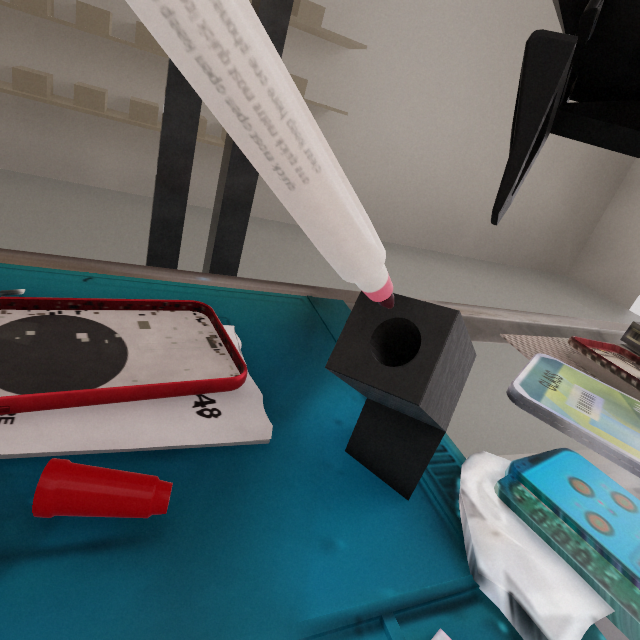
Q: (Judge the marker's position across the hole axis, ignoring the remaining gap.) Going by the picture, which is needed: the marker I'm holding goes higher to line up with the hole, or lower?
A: lower
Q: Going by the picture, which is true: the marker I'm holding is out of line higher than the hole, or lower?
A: higher
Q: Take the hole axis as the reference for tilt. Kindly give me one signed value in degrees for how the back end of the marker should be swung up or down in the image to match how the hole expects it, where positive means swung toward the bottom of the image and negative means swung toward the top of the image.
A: +4°
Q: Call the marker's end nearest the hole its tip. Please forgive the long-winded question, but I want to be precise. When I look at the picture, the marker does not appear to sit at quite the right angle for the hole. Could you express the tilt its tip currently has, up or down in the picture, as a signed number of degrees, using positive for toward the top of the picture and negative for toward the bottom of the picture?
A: -4°
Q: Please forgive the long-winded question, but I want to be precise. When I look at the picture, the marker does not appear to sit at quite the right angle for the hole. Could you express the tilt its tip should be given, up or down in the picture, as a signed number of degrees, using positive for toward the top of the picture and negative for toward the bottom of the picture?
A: +4°
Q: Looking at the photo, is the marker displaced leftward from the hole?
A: No
